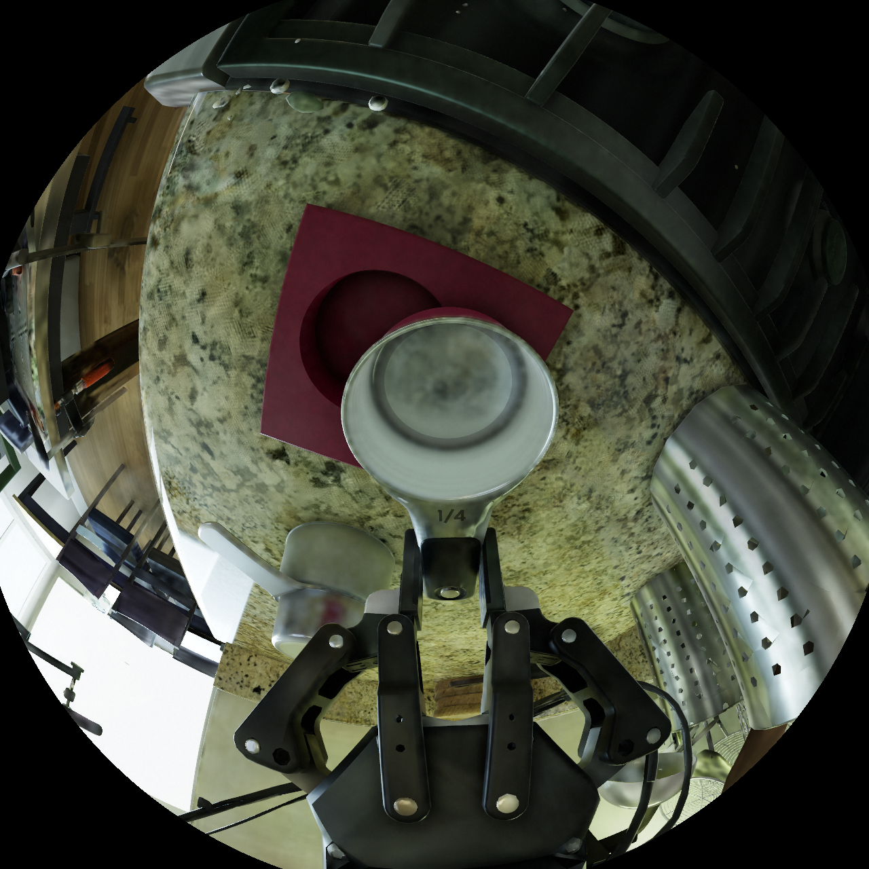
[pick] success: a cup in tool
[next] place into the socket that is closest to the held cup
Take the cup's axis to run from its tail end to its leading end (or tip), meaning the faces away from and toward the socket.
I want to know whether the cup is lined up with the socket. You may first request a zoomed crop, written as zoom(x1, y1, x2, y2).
zoom(220, 30, 740, 550)
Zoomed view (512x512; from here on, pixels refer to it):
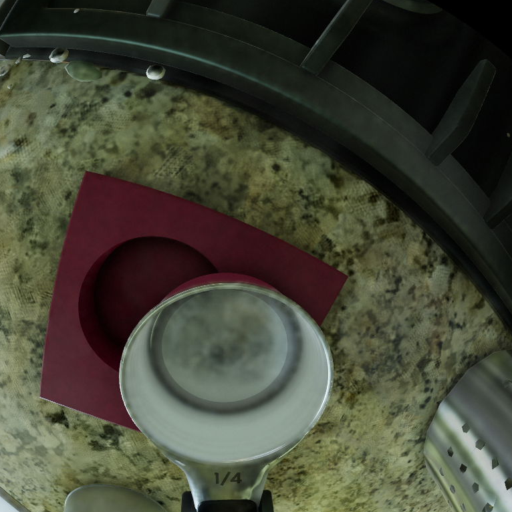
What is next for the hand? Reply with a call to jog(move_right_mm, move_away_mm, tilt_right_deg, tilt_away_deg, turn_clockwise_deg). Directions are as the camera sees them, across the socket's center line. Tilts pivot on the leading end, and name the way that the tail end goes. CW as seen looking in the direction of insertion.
jog(-27.6, -3.8, 1, -1, 0)
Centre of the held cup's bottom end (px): [224, 349]
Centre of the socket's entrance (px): [151, 314]
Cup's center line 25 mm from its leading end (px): [227, 390]
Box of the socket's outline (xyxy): [78, 236, 229, 381]
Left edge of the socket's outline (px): [78, 304]
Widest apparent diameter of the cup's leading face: 155 px
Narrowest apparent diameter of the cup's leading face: 139 px
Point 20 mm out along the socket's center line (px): [140, 335]
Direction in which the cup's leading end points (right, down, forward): [0.01, -0.58, 0.82]
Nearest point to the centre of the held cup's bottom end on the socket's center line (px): [145, 325]
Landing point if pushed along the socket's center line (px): [223, 336]
